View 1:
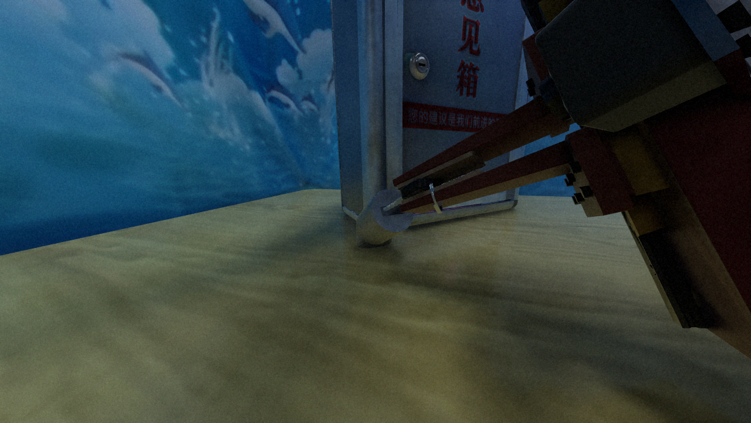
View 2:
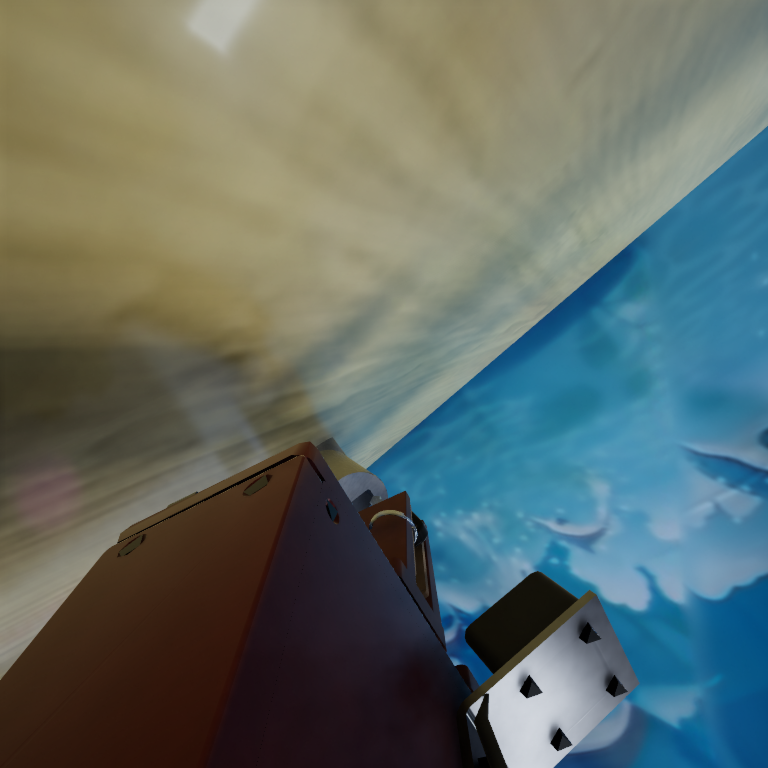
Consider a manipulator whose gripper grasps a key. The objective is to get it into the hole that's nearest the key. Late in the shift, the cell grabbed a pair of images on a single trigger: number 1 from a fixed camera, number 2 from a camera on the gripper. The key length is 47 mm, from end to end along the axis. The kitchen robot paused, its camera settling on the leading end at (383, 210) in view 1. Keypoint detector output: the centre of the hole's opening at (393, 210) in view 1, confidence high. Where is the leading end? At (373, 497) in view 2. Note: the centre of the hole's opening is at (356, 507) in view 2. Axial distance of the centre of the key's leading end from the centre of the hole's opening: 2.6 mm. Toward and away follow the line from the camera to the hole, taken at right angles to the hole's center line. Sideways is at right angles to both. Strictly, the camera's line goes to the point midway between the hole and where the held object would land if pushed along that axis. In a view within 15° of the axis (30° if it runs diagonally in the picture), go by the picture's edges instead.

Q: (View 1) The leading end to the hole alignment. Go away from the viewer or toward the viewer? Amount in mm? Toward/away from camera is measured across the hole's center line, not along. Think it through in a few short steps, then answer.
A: View 1: leading end at (383, 210), hole at (393, 210)
View 2: leading end at (373, 497), hole at (356, 507)
Let g be the gap along the axis, d the offset away from view 1's camera, and s the offset downward in view 1
s ≈ -3.9 mm
In view 1 it looks -4.5 mm out along the axis: 0.54 g + 0.84 d + 0.02 s = -4.5
In view 2 it looks -7.6 mm across the axis (down is positive): 0.97 d + 0.26 s = -7.6
Solving: g = 2.4 mm, d = -6.8 mm
=> 6.8 mm away
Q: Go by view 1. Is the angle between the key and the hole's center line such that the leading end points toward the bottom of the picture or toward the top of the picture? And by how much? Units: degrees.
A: 9° up
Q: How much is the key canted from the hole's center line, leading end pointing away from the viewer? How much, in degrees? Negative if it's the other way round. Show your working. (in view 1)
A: If it were straight, the key would be seen about 31° from end-on
It's seen about 40° from end-on
Its tail end leans 40 - 31 = 9° away from the viewer, so its leading end points toward the viewer
=> -9
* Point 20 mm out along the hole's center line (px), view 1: (407, 198)
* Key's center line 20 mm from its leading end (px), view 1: (403, 199)
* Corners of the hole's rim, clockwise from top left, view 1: (379, 206), (402, 203), (405, 213), (382, 216)
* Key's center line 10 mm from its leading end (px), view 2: (379, 507)
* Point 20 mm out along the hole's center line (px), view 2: (377, 524)
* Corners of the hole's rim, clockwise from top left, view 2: (335, 514), (369, 488), (376, 500), (343, 526)
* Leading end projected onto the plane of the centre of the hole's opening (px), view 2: (371, 495)
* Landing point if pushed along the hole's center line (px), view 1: (382, 211)
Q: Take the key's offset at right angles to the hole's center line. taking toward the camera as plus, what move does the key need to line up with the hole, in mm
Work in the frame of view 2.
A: +2.3 mm
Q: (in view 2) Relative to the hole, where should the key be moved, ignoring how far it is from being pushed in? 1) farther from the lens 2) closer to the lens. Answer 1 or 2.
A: 2
